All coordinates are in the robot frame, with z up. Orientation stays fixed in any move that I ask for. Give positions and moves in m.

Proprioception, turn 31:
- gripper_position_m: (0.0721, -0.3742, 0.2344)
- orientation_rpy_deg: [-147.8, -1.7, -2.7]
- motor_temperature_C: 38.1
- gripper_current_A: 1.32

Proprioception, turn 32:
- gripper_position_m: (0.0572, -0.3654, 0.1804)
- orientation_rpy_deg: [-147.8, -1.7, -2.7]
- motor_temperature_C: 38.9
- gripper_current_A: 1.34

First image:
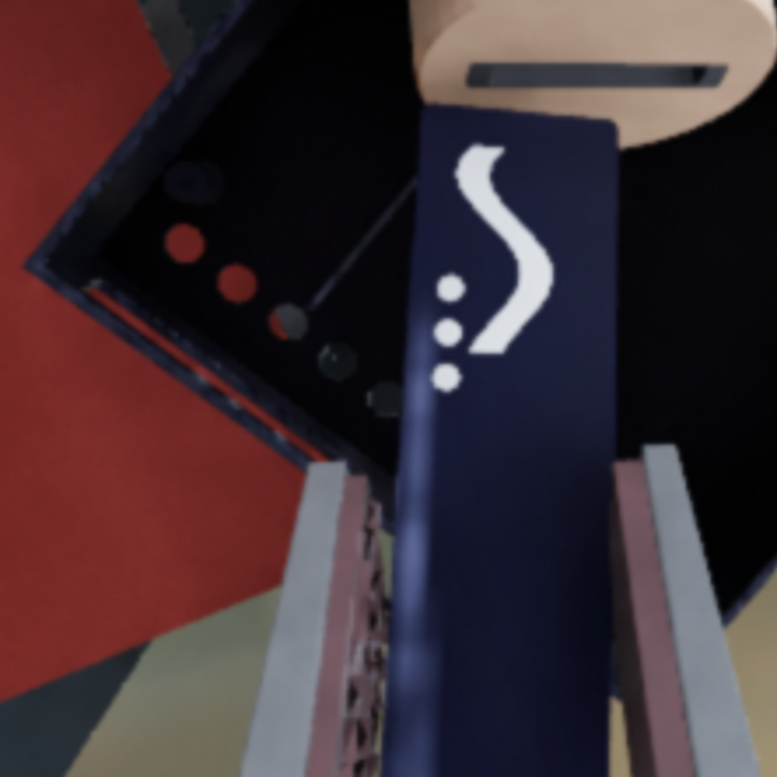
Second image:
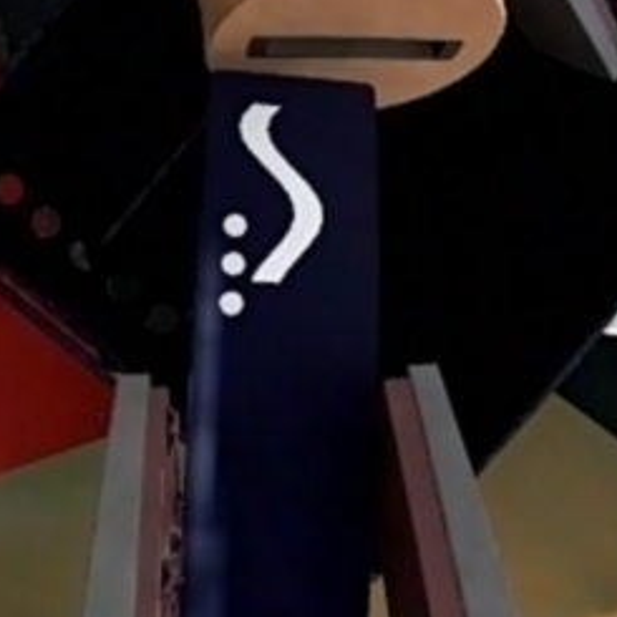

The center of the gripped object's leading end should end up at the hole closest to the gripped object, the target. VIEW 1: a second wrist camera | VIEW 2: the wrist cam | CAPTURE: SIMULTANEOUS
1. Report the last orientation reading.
[-147.8, -1.7, -2.7]
